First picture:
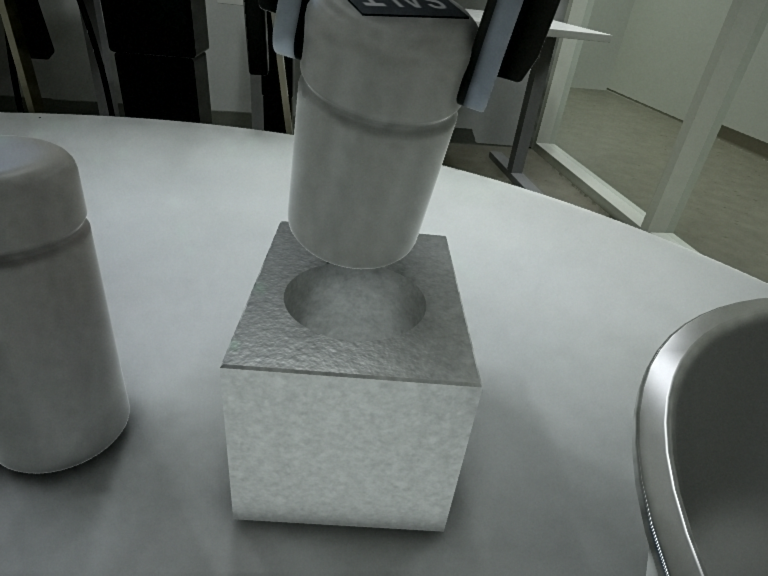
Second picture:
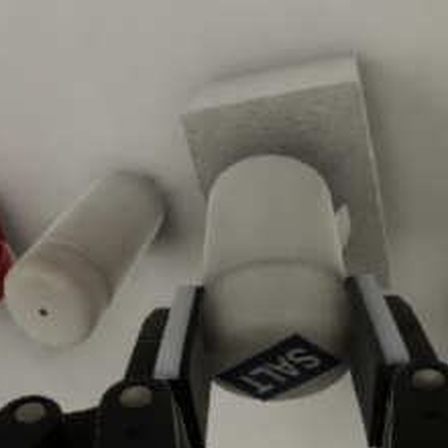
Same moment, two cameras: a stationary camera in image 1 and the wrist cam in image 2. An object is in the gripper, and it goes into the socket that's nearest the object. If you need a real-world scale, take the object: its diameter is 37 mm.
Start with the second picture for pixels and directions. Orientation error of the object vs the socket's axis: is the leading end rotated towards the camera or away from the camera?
towards
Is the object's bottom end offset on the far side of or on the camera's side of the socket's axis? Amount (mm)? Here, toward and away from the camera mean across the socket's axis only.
13.6 mm to the camera's side
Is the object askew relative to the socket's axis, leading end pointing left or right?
left
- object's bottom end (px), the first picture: (352, 226)
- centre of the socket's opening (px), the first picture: (355, 297)
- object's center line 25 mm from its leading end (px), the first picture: (368, 151)
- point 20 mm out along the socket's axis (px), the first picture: (361, 230)
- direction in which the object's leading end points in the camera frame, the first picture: [-0.20, 0.67, 0.72]
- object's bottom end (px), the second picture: (269, 201)
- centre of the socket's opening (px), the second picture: (292, 225)
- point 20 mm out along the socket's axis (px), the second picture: (286, 256)
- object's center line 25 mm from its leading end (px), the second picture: (272, 259)
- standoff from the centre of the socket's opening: 13.3 mm
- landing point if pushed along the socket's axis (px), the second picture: (274, 183)
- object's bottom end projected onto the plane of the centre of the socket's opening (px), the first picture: (349, 267)
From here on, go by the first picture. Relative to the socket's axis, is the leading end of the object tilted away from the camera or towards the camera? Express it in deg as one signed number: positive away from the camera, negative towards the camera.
15.2
